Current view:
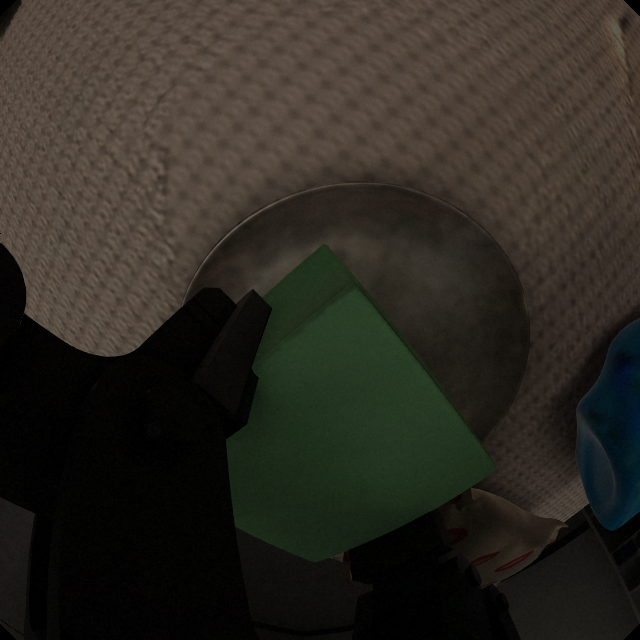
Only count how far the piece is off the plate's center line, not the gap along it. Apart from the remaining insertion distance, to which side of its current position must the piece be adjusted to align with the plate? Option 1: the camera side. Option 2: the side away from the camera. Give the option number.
2
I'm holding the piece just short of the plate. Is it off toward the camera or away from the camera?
It's off toward the camera.
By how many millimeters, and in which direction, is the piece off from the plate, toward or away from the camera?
18.8 mm toward the camera
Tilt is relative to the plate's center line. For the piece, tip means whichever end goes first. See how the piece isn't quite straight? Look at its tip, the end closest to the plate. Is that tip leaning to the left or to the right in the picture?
Left
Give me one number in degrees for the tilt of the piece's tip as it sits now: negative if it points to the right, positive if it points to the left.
+3.9°
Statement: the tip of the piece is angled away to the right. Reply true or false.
false
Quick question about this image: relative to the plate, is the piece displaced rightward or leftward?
It's displaced leftward.
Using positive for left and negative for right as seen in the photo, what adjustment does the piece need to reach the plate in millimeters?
-13.7 mm
